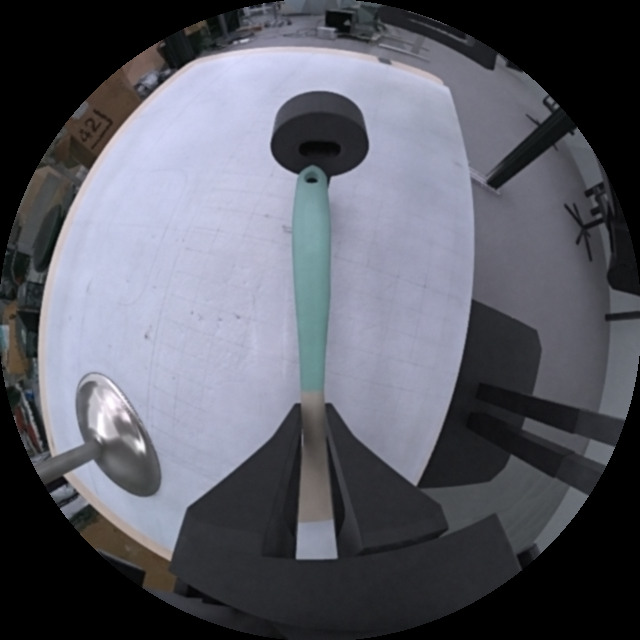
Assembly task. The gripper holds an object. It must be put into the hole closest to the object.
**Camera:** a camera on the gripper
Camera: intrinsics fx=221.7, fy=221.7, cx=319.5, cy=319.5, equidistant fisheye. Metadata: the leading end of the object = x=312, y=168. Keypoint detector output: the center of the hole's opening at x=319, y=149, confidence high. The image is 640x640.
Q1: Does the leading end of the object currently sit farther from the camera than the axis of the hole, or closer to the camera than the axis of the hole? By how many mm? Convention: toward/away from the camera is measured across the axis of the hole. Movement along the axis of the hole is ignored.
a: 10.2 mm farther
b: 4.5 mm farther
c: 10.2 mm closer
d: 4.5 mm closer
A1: a

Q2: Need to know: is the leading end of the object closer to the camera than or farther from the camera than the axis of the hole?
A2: Farther

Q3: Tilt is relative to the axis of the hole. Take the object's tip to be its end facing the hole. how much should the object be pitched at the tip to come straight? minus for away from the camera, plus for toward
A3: -7°

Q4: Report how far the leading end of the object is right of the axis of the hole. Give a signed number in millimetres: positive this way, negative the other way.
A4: -3.5
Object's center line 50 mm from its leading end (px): x=312, y=261
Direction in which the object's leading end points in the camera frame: [-0.01, -1.00, -0.06]
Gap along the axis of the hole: 4.1 mm
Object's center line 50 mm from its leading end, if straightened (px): x=312, y=257
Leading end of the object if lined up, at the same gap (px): x=319, y=154
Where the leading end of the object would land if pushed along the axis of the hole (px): x=312, y=162
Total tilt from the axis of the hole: 7°
